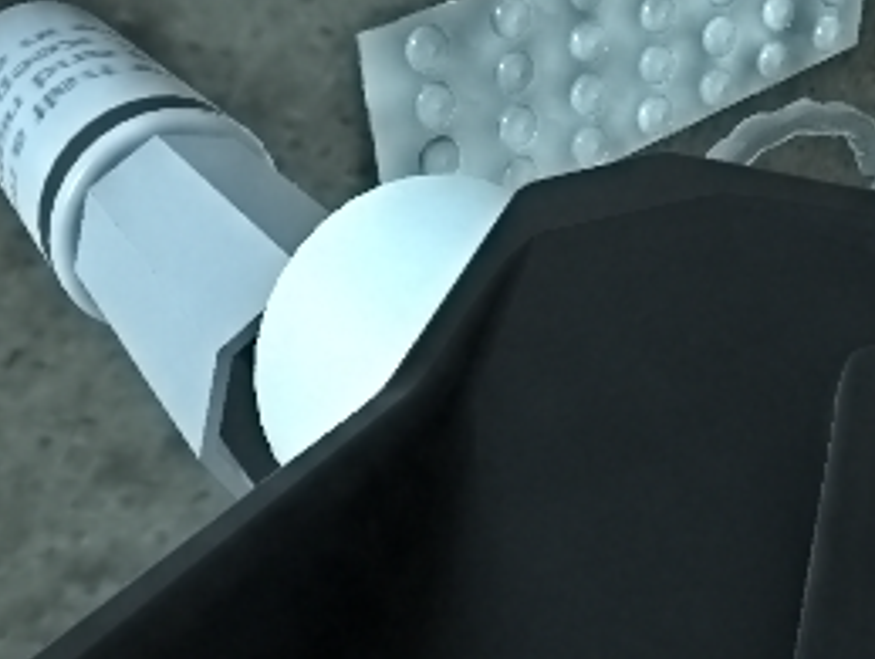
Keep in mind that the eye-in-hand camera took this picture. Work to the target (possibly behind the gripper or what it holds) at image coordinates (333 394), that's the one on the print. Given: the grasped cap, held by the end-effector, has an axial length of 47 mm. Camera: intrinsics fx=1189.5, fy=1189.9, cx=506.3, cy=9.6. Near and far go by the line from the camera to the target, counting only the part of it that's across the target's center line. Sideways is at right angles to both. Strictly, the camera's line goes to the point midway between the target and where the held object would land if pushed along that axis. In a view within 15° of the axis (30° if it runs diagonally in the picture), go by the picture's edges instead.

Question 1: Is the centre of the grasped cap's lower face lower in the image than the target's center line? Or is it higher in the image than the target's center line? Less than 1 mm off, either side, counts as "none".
higher

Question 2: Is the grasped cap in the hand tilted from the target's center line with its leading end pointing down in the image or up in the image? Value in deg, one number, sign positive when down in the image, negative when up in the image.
+1

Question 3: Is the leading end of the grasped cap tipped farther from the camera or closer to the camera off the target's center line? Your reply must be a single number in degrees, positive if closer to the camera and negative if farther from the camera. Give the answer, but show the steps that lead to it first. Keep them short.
If it were straight, the grasped cap would be seen about 38° from end-on
It's seen about 33° from end-on
Its tail end leans 38 - 33 = 5° closer to the camera, so its leading end points farther from the camera
Answer: -5
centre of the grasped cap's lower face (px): [412, 336]
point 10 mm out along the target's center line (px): [384, 449]
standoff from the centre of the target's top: 4.0 mm
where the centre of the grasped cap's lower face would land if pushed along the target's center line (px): [392, 318]
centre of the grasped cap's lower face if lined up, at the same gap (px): [352, 415]
